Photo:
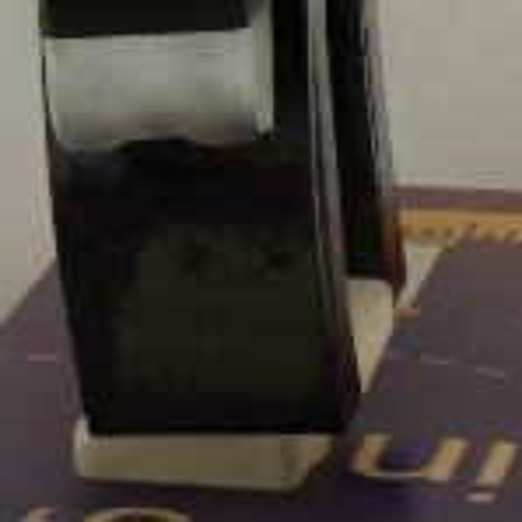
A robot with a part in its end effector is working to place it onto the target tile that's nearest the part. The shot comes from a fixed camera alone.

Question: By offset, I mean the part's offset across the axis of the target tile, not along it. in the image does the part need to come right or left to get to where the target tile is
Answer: left
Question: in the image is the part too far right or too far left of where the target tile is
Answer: too far right
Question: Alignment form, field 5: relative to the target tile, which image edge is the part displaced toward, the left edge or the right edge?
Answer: Right edge
